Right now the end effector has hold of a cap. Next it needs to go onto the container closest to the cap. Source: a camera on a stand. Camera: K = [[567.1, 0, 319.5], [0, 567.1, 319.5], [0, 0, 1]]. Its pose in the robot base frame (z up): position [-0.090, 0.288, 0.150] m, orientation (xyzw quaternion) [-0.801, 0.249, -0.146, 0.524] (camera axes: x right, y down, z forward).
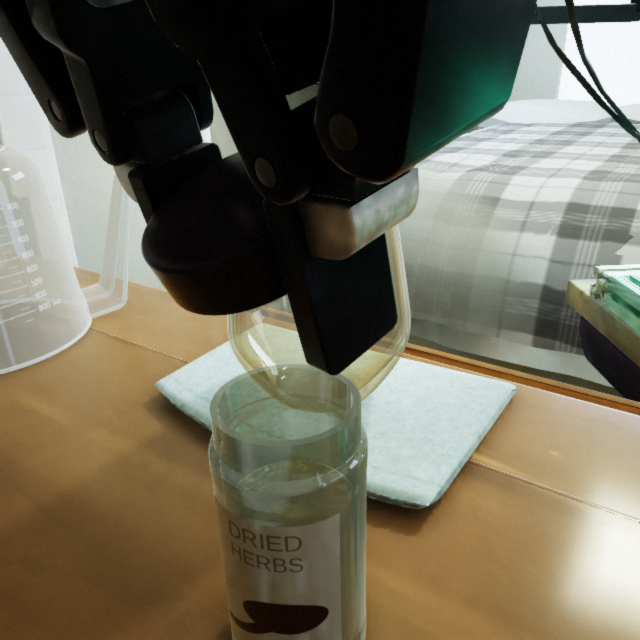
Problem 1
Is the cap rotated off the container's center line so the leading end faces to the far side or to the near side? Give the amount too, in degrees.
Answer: Far side, 17.1°
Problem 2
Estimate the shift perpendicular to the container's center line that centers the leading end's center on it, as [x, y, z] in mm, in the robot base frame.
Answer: [4.8, 1.0, 0.0]
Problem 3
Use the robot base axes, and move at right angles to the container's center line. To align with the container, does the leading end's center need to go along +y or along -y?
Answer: +y
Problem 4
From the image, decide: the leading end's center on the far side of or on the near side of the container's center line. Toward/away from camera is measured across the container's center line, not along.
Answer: Near side
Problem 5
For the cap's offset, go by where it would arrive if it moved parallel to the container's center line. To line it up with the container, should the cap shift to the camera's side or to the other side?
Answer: the other side
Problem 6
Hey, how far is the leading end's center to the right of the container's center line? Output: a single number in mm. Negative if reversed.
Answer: -3.8
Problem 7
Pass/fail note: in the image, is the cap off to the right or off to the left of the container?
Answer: Off to the left
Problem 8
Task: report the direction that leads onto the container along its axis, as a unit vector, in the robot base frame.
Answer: [0.00, 0.00, -1.00]
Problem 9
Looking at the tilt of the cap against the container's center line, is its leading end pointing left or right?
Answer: Right
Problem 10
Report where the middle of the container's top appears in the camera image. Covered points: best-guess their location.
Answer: (285, 400)
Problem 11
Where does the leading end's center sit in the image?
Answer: (259, 242)
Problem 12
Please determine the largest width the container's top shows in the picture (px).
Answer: 152 px
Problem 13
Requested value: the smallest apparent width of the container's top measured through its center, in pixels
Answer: 81 px
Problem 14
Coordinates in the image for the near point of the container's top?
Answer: (290, 446)
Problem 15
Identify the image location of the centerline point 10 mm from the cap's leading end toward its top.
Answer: (238, 206)
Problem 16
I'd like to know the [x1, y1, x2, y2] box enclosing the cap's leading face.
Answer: [169, 182, 354, 316]
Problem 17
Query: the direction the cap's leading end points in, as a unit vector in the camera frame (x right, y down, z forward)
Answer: [0.36, 0.68, 0.64]
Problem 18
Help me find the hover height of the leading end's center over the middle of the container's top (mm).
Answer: 42.6 mm
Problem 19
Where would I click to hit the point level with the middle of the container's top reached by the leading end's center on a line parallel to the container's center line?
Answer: (271, 408)
